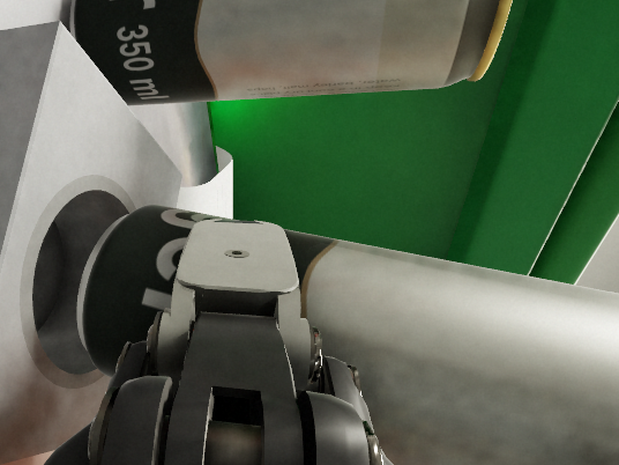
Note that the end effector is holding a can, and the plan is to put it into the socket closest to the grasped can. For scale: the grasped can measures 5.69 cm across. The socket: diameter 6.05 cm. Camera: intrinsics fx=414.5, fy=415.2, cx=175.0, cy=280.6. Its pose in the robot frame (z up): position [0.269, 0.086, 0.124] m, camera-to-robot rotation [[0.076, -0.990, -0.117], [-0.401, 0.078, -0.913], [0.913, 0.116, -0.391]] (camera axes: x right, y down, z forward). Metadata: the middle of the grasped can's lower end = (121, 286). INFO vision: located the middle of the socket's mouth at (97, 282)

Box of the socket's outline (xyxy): [32, 189, 141, 374]
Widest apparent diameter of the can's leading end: 150 px
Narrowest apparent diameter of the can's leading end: 76 px
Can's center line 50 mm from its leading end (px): (268, 328)
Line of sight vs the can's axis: 60 degrees
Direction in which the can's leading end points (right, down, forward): [-0.89, -0.24, 0.39]
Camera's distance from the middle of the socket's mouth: 14.1 cm
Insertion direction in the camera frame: [-0.91, -0.12, 0.39]
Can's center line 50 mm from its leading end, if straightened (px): (272, 307)
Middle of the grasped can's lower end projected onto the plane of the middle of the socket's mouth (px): (102, 283)
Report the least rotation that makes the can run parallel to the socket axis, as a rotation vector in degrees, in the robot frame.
[1, 7, 0]
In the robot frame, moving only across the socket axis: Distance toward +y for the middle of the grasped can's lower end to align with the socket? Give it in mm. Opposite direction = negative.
+3.0
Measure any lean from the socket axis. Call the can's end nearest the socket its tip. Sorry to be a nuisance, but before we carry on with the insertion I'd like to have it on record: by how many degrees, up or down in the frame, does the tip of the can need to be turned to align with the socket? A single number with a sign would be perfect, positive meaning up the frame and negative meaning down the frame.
-7°
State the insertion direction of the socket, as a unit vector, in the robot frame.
[0.00, 0.00, -1.00]
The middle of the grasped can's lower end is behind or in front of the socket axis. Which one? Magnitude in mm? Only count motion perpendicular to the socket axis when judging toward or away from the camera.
Behind, 3.0 mm
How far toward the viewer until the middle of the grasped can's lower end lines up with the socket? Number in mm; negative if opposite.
+3.0
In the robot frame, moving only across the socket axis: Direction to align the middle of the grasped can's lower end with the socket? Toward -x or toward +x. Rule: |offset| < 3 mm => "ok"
ok
